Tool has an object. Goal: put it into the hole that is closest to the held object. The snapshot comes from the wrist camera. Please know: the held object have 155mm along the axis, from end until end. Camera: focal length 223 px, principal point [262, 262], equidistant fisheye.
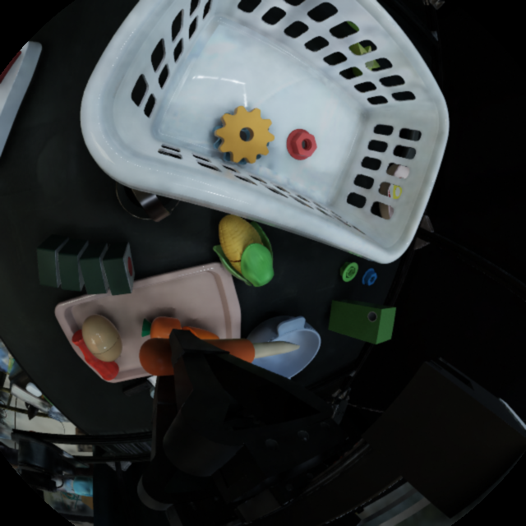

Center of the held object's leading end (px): [294, 345]
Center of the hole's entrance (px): [372, 316]
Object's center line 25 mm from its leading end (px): [281, 347]
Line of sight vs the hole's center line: 31.0 degrees
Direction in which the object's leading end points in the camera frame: [0.59, 0.23, 0.77]

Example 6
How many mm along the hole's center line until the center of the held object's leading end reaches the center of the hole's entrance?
Can't tell exactly from this far: roughly 125 to 161 mm. A closer look would settle it.
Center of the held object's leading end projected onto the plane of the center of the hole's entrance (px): [373, 329]

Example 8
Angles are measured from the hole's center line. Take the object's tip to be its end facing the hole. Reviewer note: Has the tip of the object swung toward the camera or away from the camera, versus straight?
The tip has swung 22.9° away from the camera.

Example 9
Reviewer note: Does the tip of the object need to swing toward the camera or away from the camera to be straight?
The tip needs to swing 22.9° toward the camera.

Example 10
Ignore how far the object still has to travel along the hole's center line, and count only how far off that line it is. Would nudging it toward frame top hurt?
No

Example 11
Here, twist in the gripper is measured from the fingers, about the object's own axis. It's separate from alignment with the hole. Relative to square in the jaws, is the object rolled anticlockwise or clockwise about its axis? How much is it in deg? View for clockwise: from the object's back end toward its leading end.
Can't tell exactly from this view: somewhere between 8.0 degrees anticlockwise and 40.0 degrees anticlockwise. A closer look or another angle would help.
